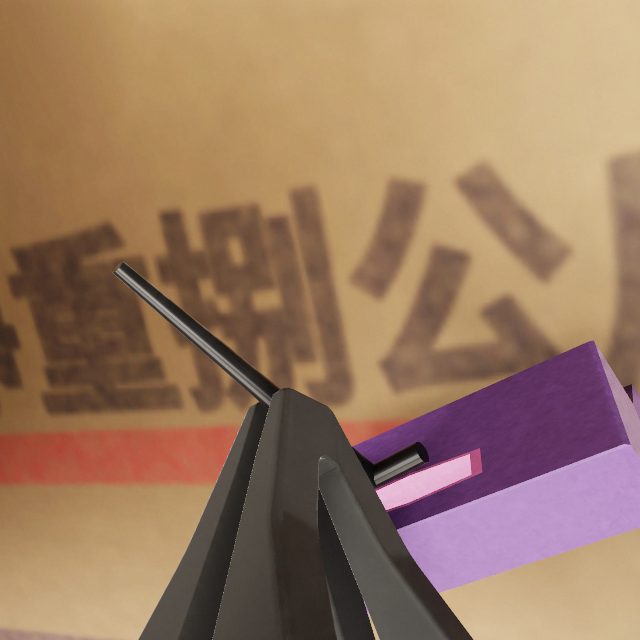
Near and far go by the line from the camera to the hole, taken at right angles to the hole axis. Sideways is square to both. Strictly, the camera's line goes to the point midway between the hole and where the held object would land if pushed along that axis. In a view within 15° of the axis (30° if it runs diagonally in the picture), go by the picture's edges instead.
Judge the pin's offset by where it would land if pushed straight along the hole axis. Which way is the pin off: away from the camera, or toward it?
away
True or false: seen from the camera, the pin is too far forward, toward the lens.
False
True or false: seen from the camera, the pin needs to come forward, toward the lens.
True
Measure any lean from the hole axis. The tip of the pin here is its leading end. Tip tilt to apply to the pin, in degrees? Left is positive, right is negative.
+6.6°
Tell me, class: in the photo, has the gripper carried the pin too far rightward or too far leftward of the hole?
It has carried it too far leftward.
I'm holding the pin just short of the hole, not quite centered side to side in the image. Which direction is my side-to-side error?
Leftward.
